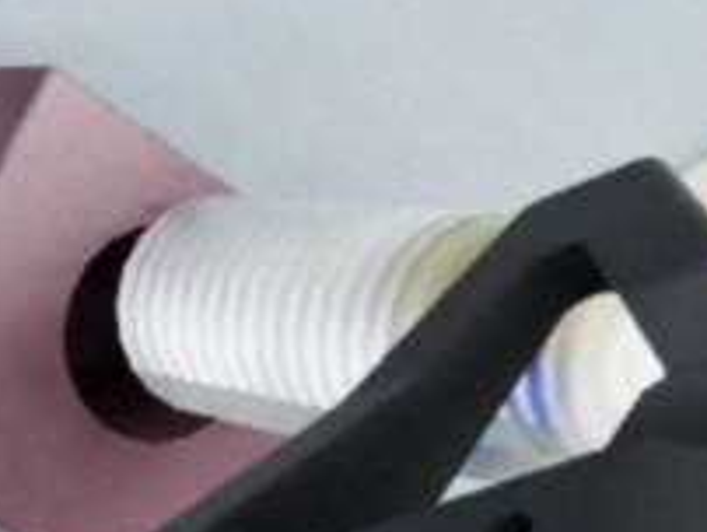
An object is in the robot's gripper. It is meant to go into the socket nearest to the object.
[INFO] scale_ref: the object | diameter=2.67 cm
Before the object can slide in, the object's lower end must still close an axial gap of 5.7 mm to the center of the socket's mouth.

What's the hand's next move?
Shift the object 4.5 mm down in the image and 1.8 mm closer to the camera. Then guide it straight in.
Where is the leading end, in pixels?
[204, 303]
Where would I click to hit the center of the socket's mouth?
[163, 332]
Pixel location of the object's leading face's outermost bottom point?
[185, 406]
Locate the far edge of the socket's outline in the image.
[255, 349]
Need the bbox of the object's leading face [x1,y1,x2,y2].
[113, 201, 290, 406]
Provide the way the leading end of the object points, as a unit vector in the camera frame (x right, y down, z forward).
[-0.51, -0.02, 0.86]
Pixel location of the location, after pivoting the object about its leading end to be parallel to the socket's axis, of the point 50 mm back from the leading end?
[445, 344]
